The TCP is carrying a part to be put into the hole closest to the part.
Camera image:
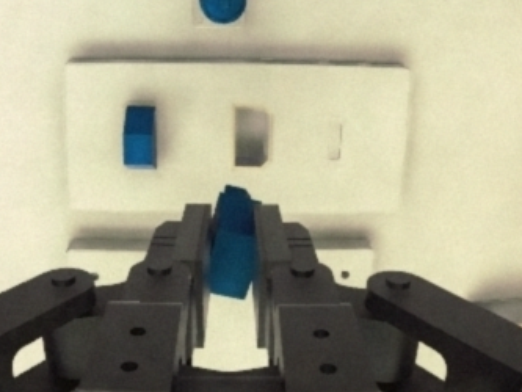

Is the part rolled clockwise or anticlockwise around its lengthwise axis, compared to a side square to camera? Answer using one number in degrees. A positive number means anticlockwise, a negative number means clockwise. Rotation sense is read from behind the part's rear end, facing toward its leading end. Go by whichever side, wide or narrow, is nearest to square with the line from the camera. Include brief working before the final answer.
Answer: Across its leading end, its midline runs from (218, 207) to (245, 213)
Square to the camera, that would run from (218, 210) to (245, 210)
So it's rolled about 14° clockwise
Answer: -14

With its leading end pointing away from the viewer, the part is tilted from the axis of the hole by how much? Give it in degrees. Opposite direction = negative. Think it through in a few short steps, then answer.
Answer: Leading end at (231, 210)
20 mm back along its center line: (231, 252)
If it were straight, that would be at (236, 237)
The difference has a component of 14.7 px away from the viewer
At about 3.52 px/mm, that's 14.7 / 3.52 = 4.2 mm
Its rear end leans asin(4.2 / 20) = 12° that way, so its leading end points toward the viewer
Answer: -12

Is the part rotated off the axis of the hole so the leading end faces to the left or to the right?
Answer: right

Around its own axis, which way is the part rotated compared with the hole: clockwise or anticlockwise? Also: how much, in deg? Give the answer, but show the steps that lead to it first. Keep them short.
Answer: Across its leading end, its midline runs from (218, 207) to (245, 213)
Matched to the hole, that would run from (218, 210) to (245, 211)
So it's rolled about 13° clockwise
Answer: clockwise, 13 degrees

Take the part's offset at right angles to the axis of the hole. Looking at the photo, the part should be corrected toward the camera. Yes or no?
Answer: Yes

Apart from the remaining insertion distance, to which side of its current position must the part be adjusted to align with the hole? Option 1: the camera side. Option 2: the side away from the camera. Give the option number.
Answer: 1
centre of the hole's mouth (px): (252, 137)
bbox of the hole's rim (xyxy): [234, 107, 269, 166]
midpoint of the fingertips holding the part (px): (231, 248)

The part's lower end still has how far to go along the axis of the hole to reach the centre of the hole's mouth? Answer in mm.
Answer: Can't tell exactly from nearly end-on: about 17 to 38 mm. A side view would help.
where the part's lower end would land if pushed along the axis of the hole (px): (226, 180)
